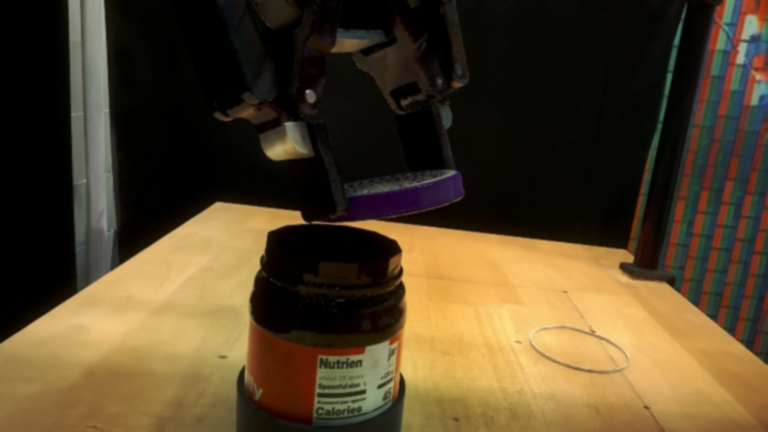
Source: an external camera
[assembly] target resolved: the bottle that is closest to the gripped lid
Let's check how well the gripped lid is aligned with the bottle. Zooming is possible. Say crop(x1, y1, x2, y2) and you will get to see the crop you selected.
crop(130, 0, 550, 420)
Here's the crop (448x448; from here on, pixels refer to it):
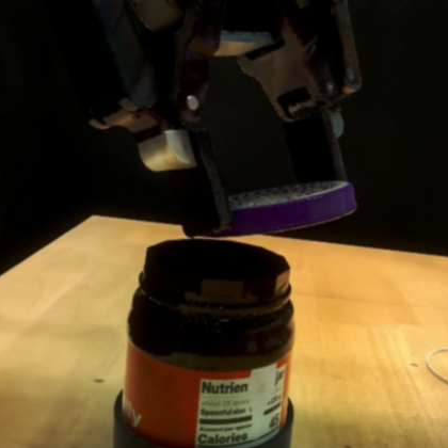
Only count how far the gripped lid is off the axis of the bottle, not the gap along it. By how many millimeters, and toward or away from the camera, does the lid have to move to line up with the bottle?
4 mm away from the camera.
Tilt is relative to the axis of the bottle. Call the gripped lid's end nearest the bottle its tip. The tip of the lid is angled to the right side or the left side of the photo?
It is angled to the right side.
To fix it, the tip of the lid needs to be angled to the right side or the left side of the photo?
It needs to be angled to the left side.
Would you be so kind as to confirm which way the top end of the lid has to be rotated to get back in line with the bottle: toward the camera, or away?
Toward
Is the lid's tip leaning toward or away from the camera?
It's leaning toward the camera.
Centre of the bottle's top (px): (218, 257)
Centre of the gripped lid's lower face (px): (274, 219)
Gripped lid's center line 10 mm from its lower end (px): (270, 194)
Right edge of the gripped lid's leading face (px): (356, 205)
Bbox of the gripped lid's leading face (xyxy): [191, 202, 357, 238]
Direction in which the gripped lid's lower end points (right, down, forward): [0.16, 0.98, 0.15]
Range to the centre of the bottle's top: 26.3 cm
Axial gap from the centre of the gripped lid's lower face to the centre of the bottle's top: 19 mm
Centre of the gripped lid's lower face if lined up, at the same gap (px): (222, 211)
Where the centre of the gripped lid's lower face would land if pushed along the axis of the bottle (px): (269, 265)
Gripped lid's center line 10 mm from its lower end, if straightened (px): (277, 194)
